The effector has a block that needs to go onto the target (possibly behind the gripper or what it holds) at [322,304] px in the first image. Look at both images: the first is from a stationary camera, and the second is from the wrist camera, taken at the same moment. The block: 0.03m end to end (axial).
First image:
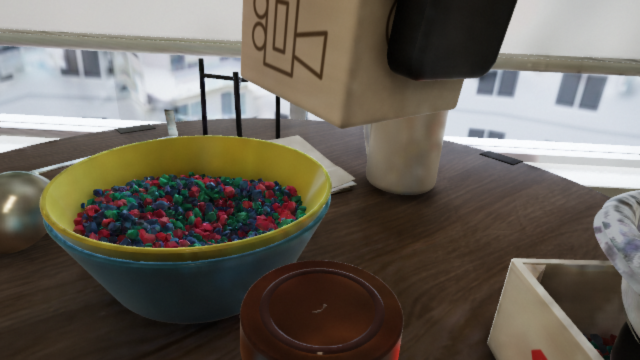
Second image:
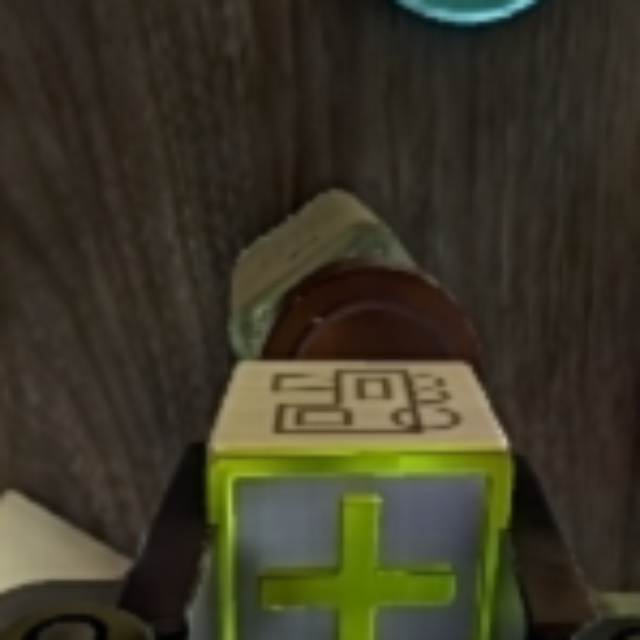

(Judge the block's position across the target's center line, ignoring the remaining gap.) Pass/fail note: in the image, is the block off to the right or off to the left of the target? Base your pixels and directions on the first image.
Off to the right

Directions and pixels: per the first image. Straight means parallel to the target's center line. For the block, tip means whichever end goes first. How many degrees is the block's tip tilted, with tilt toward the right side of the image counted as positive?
-4°

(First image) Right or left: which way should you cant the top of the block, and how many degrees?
Left, 4 degrees

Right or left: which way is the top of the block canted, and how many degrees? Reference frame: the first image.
Right, 4 degrees

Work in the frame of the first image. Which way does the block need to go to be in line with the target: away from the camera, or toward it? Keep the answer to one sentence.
It needs to go away from the camera.

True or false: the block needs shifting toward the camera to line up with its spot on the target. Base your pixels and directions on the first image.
False

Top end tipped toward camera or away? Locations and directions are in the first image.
toward

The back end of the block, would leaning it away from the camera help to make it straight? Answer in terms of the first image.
Yes

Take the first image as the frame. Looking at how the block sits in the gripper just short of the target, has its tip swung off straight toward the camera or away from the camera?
Its tip has swung 4° away from the camera.
